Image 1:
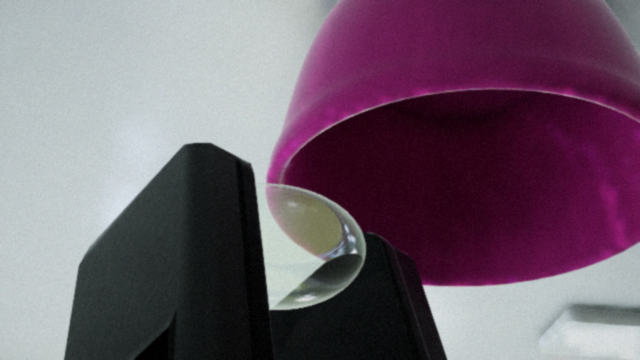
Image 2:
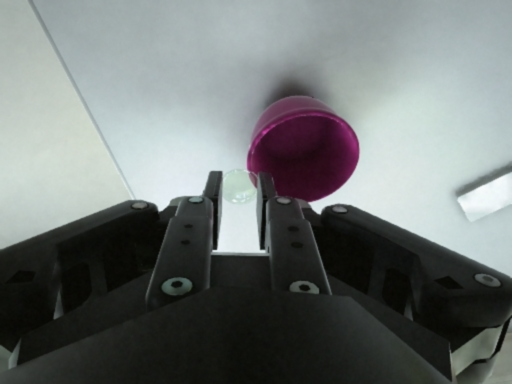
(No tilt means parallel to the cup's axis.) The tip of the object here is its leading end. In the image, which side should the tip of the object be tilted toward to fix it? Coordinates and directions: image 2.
Left
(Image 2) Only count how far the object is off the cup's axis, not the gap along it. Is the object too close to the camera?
Yes.
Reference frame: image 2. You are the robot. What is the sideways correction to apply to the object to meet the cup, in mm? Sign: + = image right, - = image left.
+32.7 mm
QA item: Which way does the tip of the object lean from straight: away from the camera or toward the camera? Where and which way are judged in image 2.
The tip leans 6° away from the camera.
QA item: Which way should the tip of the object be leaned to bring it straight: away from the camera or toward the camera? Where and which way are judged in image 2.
The tip should be leaned 6° toward the camera.
